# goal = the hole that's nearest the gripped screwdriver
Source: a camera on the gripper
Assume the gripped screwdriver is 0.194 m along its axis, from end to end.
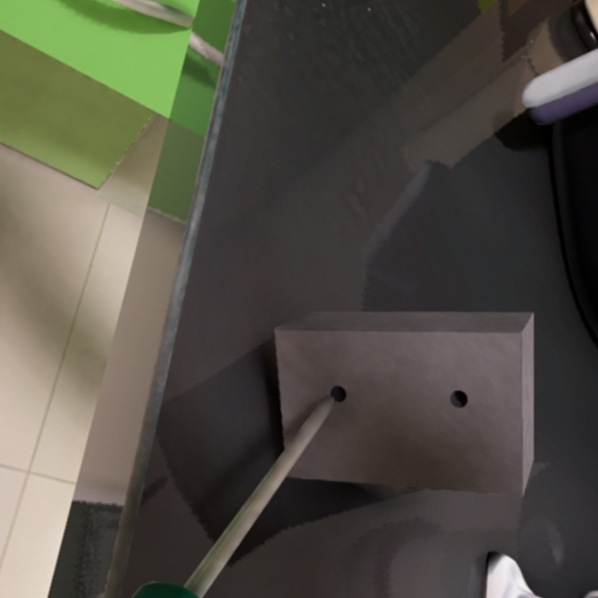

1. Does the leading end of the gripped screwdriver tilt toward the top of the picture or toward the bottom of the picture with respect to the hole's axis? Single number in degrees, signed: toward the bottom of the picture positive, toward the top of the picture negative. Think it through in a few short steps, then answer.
Leading end at [330, 399]
50 mm back along its center line: [270, 484]
If it were straight, that would be at [260, 454]
The difference has a component of 30.1 px toward the bottom of the picture
At about 3.55 px/mm, that's 30.1 / 3.55 = 8.5 mm
Its back end leans asin(8.5 / 50) = 10° that way, so its leading end points toward the top of the picture
Final answer: -10
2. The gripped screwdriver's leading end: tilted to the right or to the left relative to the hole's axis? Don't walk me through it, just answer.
left
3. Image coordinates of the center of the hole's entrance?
[338, 394]
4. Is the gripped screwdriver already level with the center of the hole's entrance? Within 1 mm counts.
no
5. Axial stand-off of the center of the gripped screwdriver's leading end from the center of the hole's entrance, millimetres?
6.8 mm
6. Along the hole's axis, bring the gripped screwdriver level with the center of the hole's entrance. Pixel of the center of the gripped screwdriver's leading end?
[337, 393]
